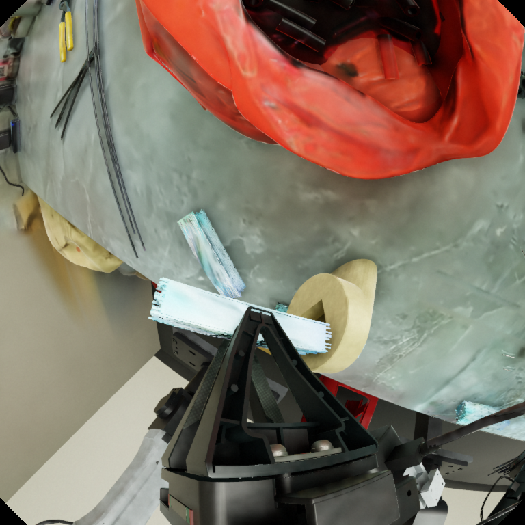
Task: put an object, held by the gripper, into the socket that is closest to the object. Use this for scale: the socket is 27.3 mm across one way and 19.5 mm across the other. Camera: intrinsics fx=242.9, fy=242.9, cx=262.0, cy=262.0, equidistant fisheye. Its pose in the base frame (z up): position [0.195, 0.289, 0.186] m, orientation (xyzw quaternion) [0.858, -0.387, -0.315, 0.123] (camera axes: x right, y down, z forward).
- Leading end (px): [317, 340]
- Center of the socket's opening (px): [310, 320]
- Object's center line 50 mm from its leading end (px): [245, 325]
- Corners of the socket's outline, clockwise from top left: [297, 317], [321, 298], [326, 324], [300, 341]
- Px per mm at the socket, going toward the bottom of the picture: 1.5
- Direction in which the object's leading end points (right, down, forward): [0.87, 0.32, 0.38]
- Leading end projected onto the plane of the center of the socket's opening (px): [319, 341]
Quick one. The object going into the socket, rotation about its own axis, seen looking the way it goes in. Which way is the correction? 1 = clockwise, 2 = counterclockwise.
2
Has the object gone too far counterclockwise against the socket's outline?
No
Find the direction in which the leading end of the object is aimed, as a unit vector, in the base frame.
[0.01, -0.84, -0.54]
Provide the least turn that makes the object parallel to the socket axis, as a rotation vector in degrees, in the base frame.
[0, 0, 0]
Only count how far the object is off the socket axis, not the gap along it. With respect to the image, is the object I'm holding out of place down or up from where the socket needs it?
down
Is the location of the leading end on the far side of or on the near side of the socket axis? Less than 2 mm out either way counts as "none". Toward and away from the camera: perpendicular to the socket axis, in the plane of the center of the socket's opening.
Near side
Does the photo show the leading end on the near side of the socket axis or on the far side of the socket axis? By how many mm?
Near side, 13.5 mm
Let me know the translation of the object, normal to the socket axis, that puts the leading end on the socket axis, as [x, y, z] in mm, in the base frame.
[-5.0, 9.0, -14.5]
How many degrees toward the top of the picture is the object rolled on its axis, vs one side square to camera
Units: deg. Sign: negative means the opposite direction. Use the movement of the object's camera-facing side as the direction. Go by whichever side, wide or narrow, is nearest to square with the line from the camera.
13
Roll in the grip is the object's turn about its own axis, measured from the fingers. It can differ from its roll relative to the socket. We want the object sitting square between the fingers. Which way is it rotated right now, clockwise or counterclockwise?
Right now it's rotated clockwise, by 23°.
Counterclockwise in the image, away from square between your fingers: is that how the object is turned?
No
